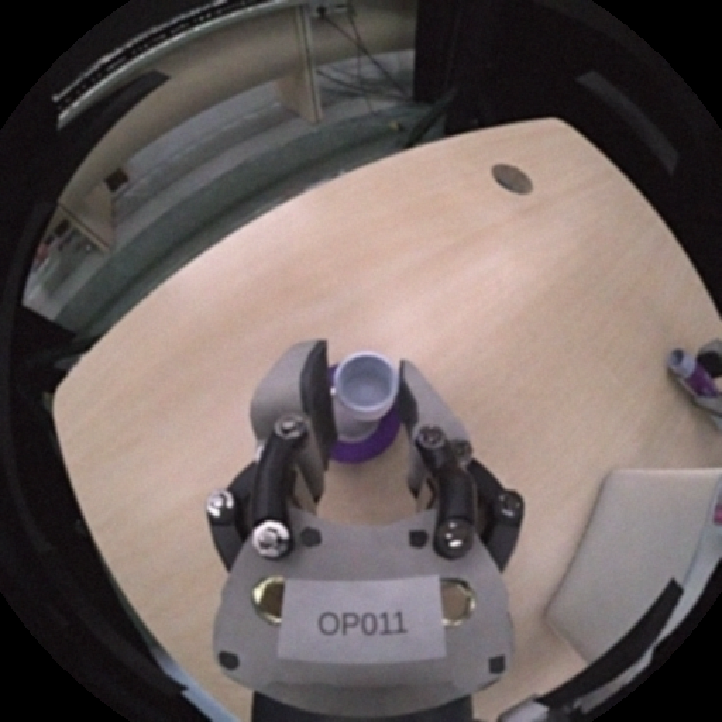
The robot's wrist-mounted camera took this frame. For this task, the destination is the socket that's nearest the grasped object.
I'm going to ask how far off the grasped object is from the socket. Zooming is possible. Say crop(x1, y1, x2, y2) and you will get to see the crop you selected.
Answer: crop(290, 330, 450, 490)
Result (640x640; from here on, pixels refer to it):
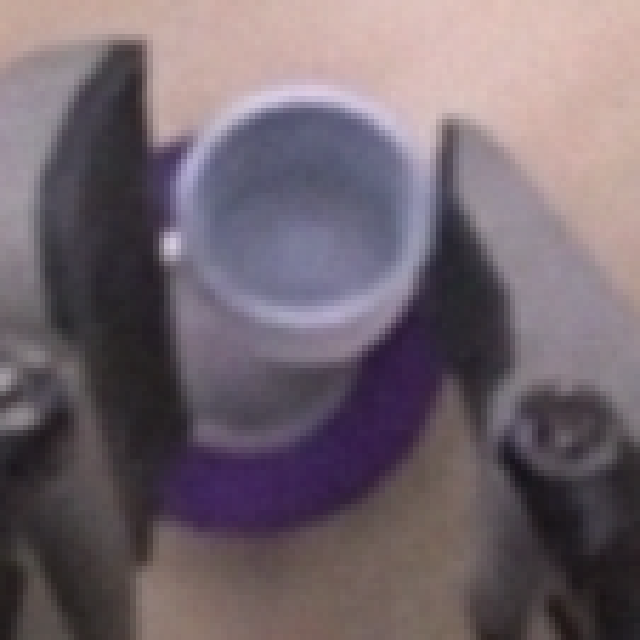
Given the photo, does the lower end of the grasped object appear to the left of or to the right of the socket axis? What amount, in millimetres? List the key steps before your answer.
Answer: Lower end at [307, 274], socket at [242, 329]
Gap along the axis ≈ 13.6 mm
Pushed straight in, it lands at [308, 284]
Its miss has a component of 65.9 px to the right
Scale that way ≈ 7.2 px/mm
Offset = 65.9 / 7.2 = 9.2 mm
Answer: 9.2 mm right
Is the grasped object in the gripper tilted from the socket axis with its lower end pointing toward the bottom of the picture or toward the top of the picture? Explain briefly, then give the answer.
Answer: Lower end at [307, 274]
20 mm back along its center line: [305, 211]
If it were straight, that would be at [307, 255]
The difference has a component of 44.8 px toward the top of the picture
At about 8.84 px/mm, that's 44.8 / 8.84 = 5.1 mm
Its back end leans asin(5.1 / 20) = 15° that way, so its lower end points toward the bottom of the picture
Answer: down
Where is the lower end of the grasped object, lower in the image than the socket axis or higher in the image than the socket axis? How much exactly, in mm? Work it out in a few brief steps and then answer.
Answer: Lower end at [307, 274], socket at [242, 329]
Gap along the axis ≈ 13.6 mm
Pushed straight in, it lands at [308, 284]
Its miss has a component of 45.3 px toward the top of the picture
Scale that way ≈ 7.15 px/mm
Offset = 45.3 / 7.15 = 6.3 mm
Answer: 6.3 mm higher
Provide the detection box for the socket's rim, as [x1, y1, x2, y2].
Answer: [141, 228, 344, 432]
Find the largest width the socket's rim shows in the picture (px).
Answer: 204
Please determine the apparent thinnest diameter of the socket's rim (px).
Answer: 202
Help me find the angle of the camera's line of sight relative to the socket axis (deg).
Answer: 5
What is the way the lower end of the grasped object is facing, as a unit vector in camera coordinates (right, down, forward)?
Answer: [0.03, 0.47, 0.88]
